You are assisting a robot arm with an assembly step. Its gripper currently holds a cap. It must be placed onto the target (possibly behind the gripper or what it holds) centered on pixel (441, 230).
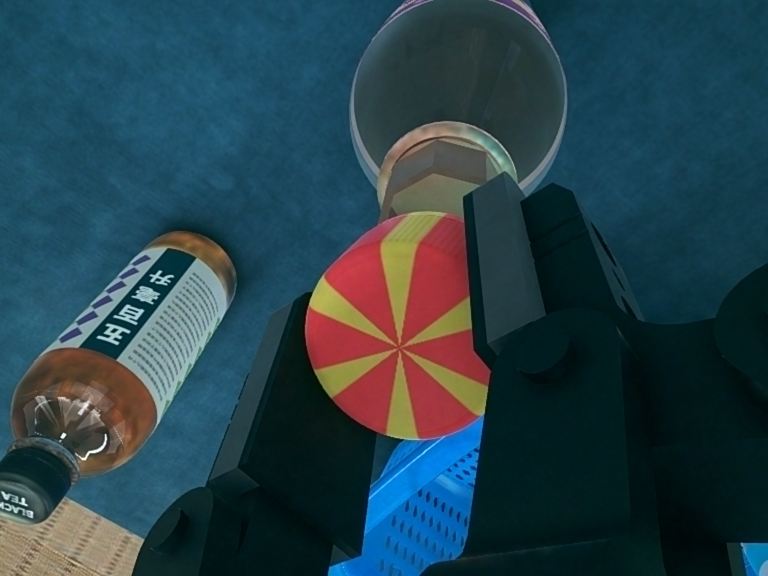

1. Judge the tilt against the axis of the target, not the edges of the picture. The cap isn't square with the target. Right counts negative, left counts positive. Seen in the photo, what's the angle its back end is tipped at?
11°
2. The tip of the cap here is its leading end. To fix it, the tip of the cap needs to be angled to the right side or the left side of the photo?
It needs to be angled to the left side.
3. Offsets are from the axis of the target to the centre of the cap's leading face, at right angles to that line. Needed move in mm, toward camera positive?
2 mm
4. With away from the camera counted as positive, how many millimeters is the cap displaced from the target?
2 mm
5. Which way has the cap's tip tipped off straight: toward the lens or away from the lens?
Away from the lens, by 14°.
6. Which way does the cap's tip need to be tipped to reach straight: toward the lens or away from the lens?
Toward the lens, by 14°.
